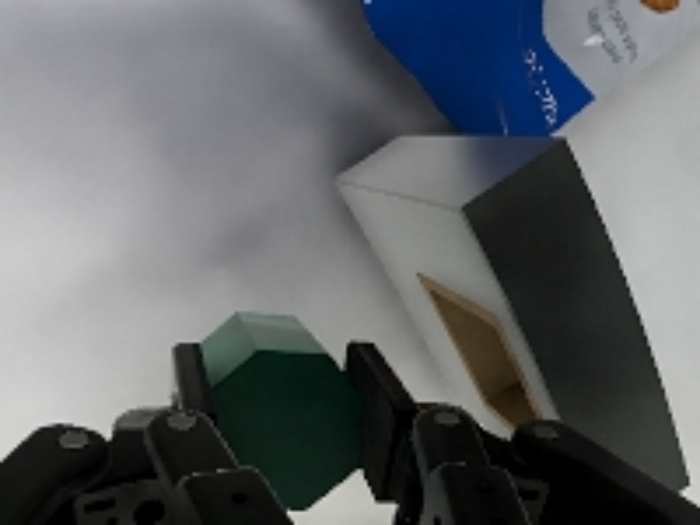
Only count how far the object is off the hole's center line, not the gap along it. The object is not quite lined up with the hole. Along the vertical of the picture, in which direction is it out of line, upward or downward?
Upward
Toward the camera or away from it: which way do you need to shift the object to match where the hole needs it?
Away
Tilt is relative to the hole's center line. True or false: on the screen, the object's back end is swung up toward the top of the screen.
False
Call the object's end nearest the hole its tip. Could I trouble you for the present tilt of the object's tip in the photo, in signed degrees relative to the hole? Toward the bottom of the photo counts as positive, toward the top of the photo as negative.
-7°
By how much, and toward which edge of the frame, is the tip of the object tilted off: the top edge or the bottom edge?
7° toward the top edge
